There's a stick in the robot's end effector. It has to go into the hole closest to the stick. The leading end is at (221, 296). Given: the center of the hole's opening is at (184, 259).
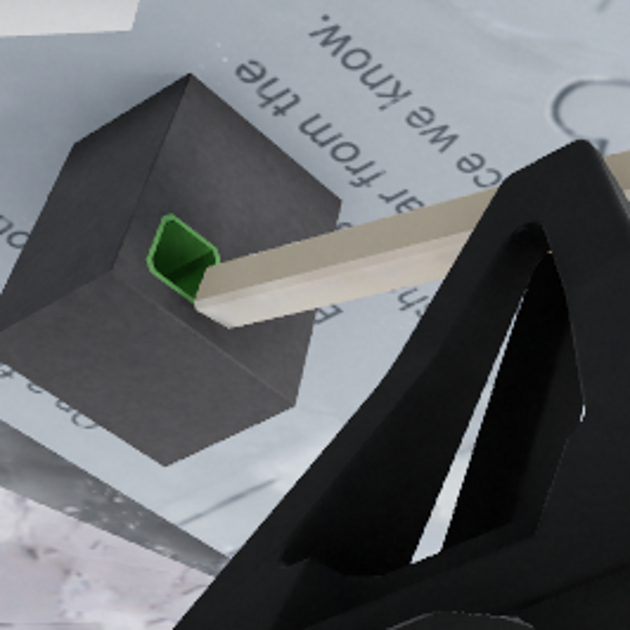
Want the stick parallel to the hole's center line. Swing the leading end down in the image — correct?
yes
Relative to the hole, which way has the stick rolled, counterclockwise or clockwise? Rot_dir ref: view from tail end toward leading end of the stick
counterclockwise
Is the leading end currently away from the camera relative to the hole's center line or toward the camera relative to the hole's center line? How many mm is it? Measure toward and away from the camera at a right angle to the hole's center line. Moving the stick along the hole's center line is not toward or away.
0.7 mm toward
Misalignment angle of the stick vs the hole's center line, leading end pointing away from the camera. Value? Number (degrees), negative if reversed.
+12
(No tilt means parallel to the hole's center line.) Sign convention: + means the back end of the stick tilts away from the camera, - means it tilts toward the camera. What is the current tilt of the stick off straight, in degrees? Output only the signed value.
-12
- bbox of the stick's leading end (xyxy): [191, 262, 249, 330]
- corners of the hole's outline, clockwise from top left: (168, 215), (218, 253), (201, 304), (149, 266)
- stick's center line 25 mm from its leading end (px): (319, 271)
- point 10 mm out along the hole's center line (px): (226, 237)
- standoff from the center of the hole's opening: 4.2 mm
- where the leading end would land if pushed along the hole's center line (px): (203, 306)
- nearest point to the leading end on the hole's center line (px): (202, 250)
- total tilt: 14°
